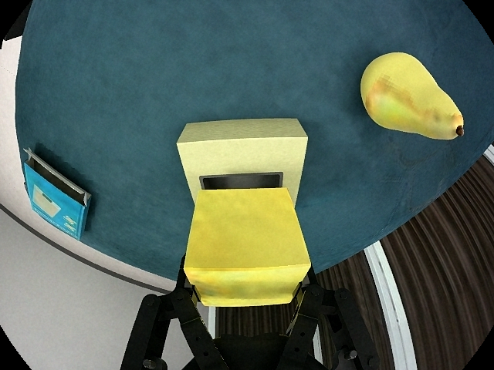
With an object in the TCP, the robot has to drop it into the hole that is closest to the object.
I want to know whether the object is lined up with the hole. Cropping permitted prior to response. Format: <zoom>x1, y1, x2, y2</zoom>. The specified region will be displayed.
<zoom>130, 70, 390, 330</zoom>
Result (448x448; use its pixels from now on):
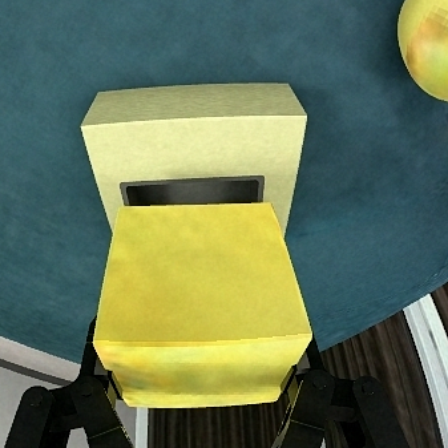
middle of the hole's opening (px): (195, 228)
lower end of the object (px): (196, 254)
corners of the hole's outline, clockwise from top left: (124, 185), (260, 179), (250, 260), (144, 265)
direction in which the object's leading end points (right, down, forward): [-0.04, -0.62, 0.78]
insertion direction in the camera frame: [-0.03, -0.68, 0.73]
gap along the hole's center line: 28.8 mm
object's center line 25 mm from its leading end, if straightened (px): (198, 295)
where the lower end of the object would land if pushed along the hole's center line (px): (195, 214)
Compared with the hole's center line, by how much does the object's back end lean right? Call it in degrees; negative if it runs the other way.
+0.5
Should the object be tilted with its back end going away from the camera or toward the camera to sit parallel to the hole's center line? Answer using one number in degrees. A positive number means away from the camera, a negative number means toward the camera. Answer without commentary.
+4.3
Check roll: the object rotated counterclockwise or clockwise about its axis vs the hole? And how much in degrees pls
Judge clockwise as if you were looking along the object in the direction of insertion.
clockwise, 2.2 degrees
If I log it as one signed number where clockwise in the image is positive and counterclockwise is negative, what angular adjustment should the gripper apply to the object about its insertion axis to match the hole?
-2.2°
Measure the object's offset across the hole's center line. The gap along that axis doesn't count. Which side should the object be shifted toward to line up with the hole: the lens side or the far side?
the far side
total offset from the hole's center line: 11.9 mm
